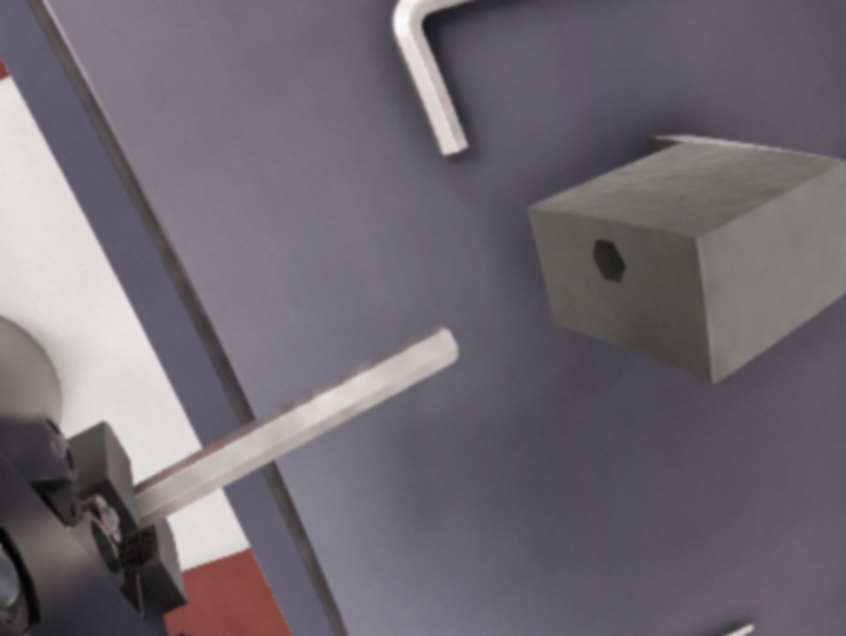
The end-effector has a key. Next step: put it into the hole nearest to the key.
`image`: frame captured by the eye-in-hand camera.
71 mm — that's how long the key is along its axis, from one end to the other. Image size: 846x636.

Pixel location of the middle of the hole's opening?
(608,261)
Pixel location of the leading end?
(448,341)
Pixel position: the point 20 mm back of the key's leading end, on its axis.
(315,412)
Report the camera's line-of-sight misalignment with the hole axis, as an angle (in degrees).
51.1
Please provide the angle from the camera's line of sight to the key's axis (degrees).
69.5
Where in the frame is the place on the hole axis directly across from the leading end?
(436,347)
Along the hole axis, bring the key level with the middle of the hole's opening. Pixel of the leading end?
(623,253)
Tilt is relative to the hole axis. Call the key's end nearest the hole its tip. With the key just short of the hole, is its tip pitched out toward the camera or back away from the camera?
Out toward the camera
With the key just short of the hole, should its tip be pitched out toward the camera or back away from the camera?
Back away from the camera
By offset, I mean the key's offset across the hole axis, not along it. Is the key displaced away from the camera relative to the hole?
No
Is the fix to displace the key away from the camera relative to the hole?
Yes
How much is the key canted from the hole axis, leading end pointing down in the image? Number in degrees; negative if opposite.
-1.3
